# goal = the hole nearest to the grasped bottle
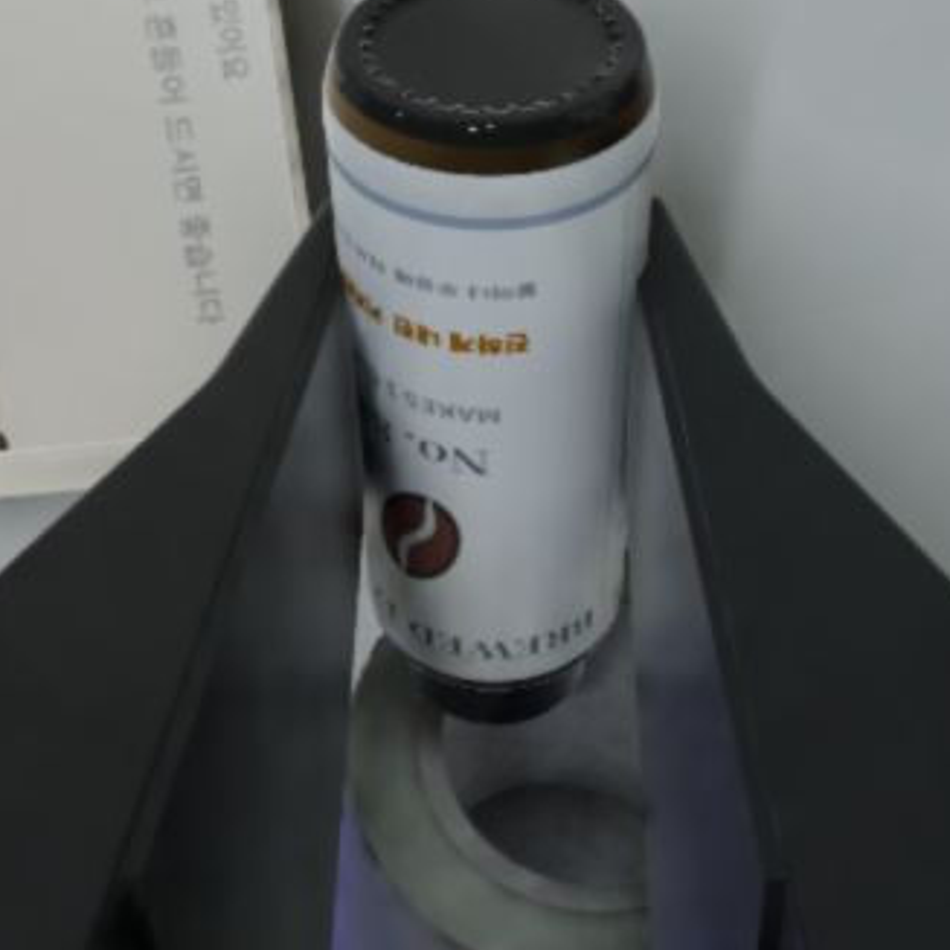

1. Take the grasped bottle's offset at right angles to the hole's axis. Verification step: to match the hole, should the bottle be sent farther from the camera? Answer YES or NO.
NO

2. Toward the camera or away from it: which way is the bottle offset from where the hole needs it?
Away

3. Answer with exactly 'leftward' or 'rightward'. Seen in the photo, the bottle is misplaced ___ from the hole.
leftward

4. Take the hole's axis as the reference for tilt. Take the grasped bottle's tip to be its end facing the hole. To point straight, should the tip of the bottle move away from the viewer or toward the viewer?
away

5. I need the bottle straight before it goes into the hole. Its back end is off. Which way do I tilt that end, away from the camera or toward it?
Toward the camera.

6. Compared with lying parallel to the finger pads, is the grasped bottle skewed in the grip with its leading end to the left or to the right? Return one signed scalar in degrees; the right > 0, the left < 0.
-0.9
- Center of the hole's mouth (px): [589, 743]
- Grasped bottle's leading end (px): [496, 650]
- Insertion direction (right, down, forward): [-0.08, 0.65, 0.76]
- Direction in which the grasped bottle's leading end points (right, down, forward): [-0.01, 0.73, 0.69]
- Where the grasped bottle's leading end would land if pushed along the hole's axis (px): [492, 680]
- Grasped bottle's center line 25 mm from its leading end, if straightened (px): [516, 502]
